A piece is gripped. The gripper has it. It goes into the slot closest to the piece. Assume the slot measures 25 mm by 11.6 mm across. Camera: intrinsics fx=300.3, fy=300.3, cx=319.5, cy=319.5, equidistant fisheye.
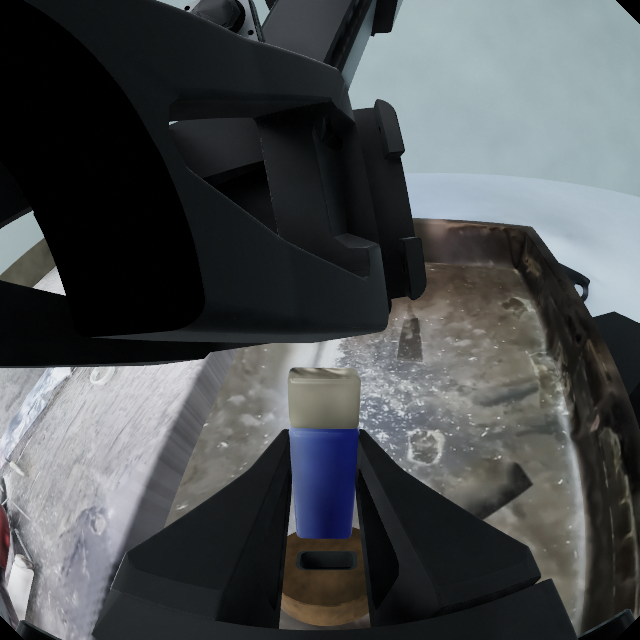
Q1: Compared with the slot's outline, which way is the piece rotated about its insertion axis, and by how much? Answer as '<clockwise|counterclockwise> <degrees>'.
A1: counterclockwise 3
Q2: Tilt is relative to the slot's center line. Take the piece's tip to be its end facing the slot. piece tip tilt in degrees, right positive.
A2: -4
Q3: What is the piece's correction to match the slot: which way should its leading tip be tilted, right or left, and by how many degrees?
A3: Right, 4 degrees
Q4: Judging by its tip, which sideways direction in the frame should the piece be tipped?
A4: Right
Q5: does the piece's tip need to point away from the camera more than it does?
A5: no
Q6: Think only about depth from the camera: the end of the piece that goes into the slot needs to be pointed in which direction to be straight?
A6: Toward the camera
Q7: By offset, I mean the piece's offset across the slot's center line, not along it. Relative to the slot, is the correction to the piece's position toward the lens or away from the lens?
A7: Toward the lens
